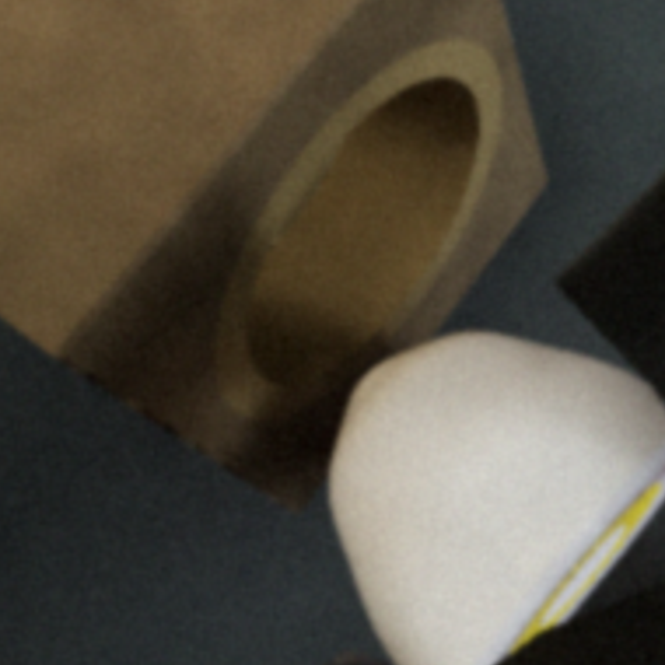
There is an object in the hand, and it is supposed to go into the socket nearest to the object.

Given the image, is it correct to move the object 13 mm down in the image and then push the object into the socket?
Not yet. That move goes the wrong way. Swing the object's back end 7° up in the image and 3° toward the camera, pivoting on its leading end. Move the object 13 mm up in the image. Then guide it straight in.
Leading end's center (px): [366, 378]
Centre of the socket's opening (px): [371, 235]
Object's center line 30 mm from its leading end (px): [573, 566]
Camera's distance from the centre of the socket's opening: 14.9 cm
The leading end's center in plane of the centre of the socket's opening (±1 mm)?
No
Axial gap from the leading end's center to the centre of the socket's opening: 9 mm
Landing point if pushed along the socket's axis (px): [301, 333]
